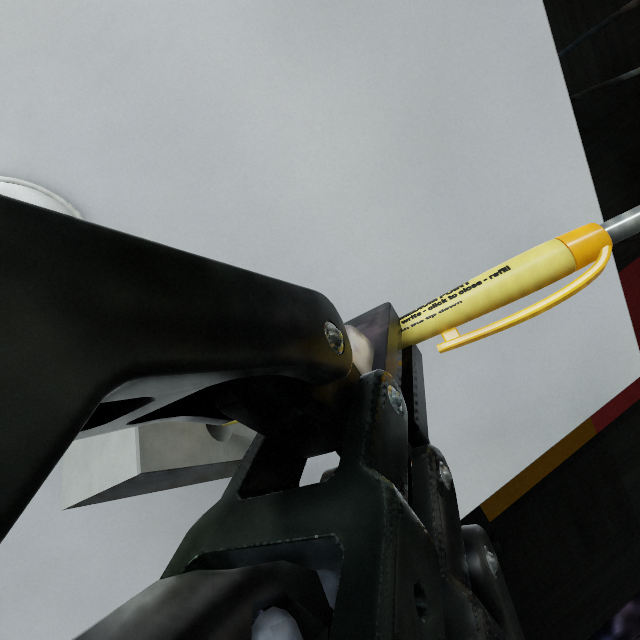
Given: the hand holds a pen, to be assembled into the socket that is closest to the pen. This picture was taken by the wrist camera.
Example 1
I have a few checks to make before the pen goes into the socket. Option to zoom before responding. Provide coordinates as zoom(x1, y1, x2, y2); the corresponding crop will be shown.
zoom(170, 360, 270, 460)
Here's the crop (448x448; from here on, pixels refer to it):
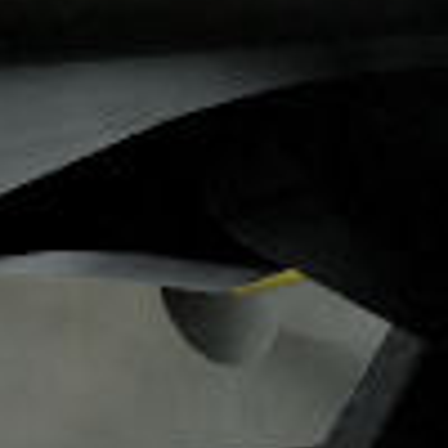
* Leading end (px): [232, 273]
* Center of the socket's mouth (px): [221, 278]
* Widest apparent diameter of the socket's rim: 175 px
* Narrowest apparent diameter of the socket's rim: 119 px
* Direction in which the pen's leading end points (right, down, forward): [-0.83, 0.46, 0.32]
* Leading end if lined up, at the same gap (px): [263, 258]
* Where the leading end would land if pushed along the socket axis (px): [190, 293]

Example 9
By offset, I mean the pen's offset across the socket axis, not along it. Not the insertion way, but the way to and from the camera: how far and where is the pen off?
4 mm too close to the camera

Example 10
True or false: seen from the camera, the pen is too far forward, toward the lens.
True

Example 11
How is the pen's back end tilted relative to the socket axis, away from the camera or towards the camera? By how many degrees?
1° towards
